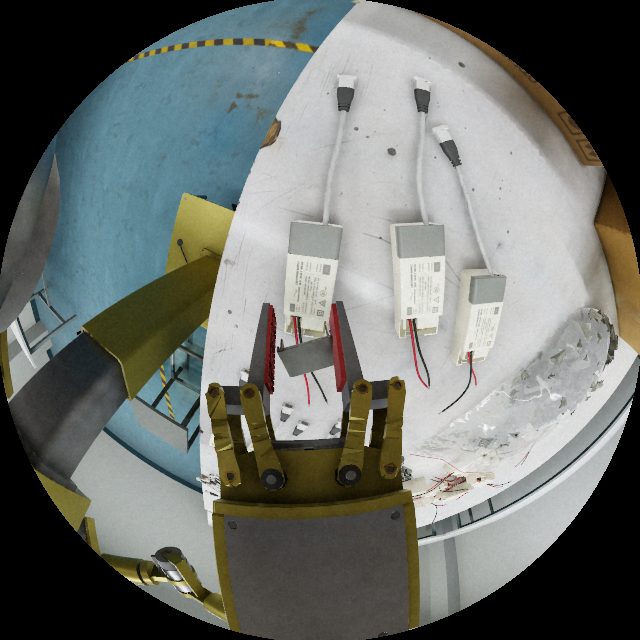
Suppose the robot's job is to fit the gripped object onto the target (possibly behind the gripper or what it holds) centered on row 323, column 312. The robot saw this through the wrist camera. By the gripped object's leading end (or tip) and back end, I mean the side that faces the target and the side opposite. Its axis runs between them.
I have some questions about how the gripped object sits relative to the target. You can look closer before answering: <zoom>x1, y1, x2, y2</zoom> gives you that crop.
<zoom>260, 280, 360, 380</zoom>
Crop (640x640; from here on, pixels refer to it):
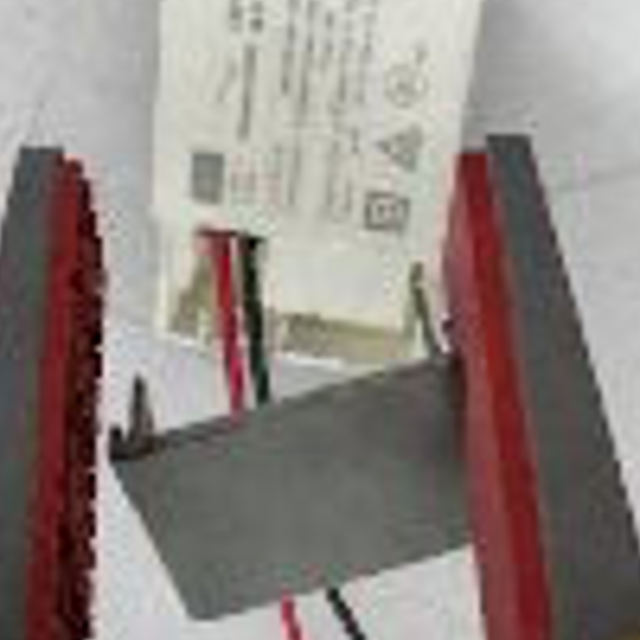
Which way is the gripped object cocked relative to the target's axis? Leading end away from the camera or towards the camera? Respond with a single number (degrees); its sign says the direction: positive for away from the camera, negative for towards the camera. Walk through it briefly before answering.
Leading end at (306, 408)
10 mm back along its center line: (309, 456)
If it were straight, that would be at (293, 457)
The difference has a component of 4.6 px towards the camera
At about 7.03 px/mm, that's 4.6 / 7.03 = 0.7 mm
Its back end leans asin(0.7 / 10) = 4° that way, so its leading end points away from the camera
Answer: 4
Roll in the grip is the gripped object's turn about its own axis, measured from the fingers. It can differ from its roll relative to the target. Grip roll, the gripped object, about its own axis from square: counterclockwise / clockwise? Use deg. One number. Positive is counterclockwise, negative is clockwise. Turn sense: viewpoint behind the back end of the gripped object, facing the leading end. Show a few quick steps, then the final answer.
Across its leading end, its midline runs from (166, 450) to (449, 363)
Square in the fingers, that would run from (156, 411) to (455, 403)
So it's rolled about 18° counterclockwise
Answer: 18
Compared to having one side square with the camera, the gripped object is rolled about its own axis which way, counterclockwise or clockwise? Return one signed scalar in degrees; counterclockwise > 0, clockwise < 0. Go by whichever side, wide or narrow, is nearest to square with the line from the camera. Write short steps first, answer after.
Across its leading end, its midline runs from (166, 450) to (449, 363)
Square to the camera, that would run from (156, 416) to (455, 398)
So it's rolled about 16° counterclockwise
Answer: 16
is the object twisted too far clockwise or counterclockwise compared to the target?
counterclockwise
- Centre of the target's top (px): (336, 281)
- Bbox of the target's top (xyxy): [261, 229, 414, 331]
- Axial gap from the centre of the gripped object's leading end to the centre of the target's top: 30.8 mm
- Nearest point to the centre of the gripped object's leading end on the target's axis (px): (304, 407)
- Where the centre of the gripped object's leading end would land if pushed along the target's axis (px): (337, 281)
